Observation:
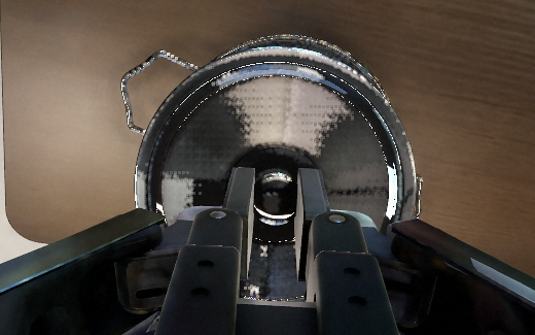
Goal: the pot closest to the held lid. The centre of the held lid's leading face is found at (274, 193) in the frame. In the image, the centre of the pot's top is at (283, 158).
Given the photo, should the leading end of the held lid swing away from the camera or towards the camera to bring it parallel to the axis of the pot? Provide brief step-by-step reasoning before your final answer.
If it were straight, the held lid would be seen about 22° from end-on
It's seen about 10° from end-on
Its tail end leans 22 - 10 = 12° towards the camera, so its leading end points away from the camera
Answer: towards
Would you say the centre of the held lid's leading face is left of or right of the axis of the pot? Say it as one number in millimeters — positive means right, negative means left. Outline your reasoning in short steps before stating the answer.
Leading end at (274, 193), pot at (283, 158)
Gap along the axis ≈ 38.3 mm
Pushed straight on, it lands at (267, 160)
Its miss has a component of 16.2 px left
Scale that way ≈ 2.34 px/mm
Offset = 16.2 / 2.34 = 6.9 mm
Answer: -6.9
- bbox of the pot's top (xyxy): [166, 34, 398, 260]
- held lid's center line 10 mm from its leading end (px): (275, 198)
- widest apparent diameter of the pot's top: 234 px
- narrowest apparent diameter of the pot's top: 223 px
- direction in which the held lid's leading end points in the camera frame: [0.01, -0.20, 0.98]
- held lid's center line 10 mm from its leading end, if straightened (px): (277, 204)
